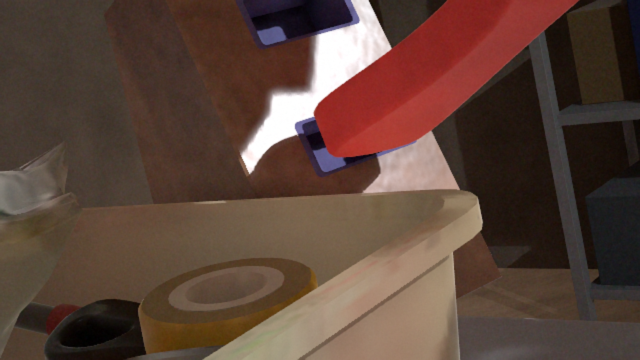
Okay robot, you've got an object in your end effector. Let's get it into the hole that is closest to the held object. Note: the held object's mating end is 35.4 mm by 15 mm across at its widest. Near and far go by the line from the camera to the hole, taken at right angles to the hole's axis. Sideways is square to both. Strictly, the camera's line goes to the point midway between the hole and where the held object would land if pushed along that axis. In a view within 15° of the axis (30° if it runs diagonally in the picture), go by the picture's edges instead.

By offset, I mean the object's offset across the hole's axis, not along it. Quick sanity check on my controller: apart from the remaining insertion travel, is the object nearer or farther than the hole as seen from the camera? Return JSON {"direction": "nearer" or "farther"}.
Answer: {"direction": "nearer"}
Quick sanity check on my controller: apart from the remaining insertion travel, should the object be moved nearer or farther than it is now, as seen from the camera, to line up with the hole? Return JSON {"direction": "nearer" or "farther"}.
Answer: {"direction": "farther"}
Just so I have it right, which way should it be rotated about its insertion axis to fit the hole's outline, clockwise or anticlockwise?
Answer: Anticlockwise
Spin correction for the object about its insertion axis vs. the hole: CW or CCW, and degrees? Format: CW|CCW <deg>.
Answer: CCW 8.5
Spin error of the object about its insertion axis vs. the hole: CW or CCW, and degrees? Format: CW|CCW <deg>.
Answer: CW 8.5
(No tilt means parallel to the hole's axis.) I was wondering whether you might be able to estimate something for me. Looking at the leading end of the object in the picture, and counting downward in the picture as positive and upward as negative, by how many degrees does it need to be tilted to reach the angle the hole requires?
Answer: -5.0°
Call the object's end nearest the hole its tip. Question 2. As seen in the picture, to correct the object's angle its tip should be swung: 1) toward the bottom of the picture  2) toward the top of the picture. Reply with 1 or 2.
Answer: 2
